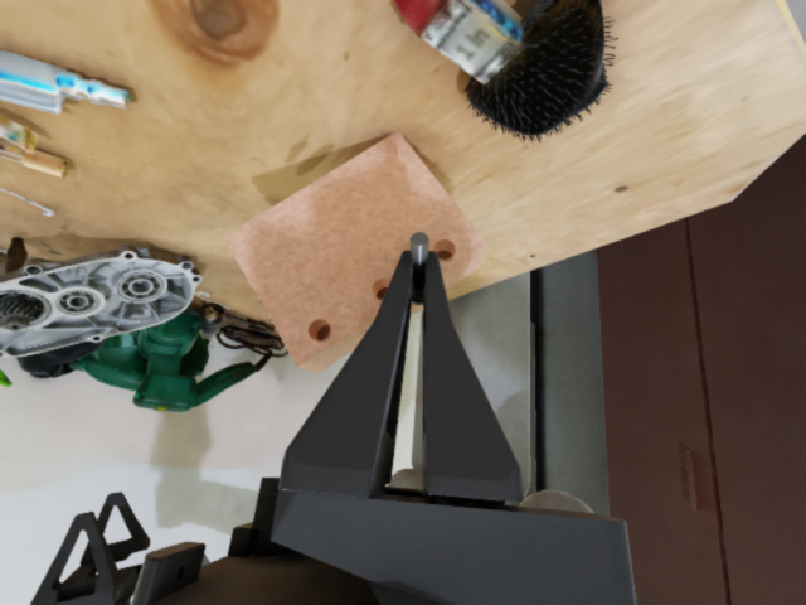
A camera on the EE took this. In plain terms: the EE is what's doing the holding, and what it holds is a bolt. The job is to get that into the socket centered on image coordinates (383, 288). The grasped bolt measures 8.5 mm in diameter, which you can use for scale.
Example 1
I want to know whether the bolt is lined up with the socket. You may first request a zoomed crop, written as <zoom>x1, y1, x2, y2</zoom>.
<zoom>320, 200, 500, 380</zoom>
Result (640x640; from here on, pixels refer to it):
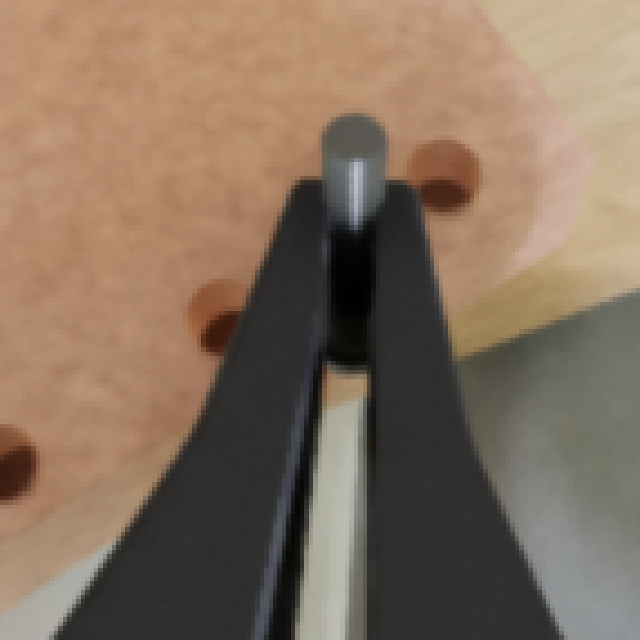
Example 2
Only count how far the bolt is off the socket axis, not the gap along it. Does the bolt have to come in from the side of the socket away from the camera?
No
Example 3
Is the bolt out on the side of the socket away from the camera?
No
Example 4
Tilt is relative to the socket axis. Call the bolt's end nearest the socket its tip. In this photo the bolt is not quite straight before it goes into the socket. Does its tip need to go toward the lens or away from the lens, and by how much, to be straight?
Away from the lens, 10°
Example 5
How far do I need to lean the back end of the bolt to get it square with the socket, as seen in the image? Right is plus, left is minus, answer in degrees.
-5°
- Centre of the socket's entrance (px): [224, 316]
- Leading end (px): [351, 348]
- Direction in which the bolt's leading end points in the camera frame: [0.03, 0.44, 0.90]
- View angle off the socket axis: 18°
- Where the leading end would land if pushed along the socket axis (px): [357, 397]
